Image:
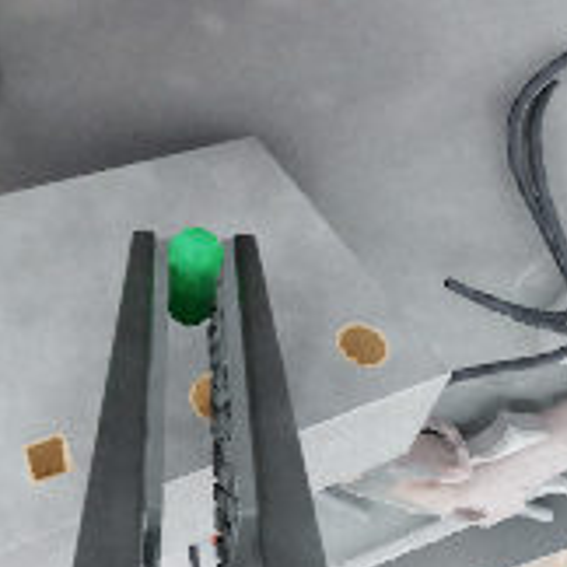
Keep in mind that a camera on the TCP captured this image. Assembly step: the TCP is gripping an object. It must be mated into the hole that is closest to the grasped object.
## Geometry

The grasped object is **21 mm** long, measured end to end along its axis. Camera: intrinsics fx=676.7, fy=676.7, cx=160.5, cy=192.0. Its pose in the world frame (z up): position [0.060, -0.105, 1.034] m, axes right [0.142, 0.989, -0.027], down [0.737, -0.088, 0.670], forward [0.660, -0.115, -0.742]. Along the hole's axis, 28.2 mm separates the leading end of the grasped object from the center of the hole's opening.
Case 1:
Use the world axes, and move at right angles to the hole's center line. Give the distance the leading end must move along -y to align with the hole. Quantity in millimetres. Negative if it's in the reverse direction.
-7.6
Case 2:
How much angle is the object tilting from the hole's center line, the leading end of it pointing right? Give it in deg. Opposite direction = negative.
-0.6
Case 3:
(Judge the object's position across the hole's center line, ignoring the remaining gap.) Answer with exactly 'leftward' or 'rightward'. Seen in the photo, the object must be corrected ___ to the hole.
rightward
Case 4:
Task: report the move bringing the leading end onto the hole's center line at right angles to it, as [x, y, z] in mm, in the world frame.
[1.3, 7.6, 0.6]
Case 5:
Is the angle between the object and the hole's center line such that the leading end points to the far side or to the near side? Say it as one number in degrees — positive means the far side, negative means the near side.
4.8
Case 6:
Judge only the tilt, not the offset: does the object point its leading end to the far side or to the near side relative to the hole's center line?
far side
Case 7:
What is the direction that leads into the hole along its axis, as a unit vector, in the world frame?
[0.98, -0.17, 0.00]
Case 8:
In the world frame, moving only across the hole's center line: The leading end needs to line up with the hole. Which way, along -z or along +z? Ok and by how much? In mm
+z, 0.6 mm
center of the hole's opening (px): (217, 397)
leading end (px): (189, 311)
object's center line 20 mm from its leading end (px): (196, 244)
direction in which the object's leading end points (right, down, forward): [-0.03, 0.68, 0.73]
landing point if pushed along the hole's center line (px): (181, 393)
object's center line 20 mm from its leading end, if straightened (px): (196, 236)
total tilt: 4.9°
